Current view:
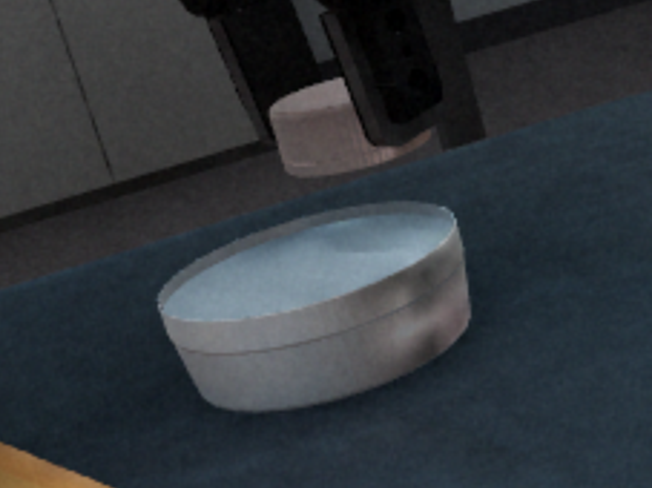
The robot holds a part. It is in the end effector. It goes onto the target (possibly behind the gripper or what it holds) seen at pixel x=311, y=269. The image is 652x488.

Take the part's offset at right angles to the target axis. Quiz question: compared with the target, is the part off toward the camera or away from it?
Away from it
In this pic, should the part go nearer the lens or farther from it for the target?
Nearer
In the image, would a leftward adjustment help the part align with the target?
Yes
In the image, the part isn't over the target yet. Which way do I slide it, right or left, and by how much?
Left, 20.3 mm
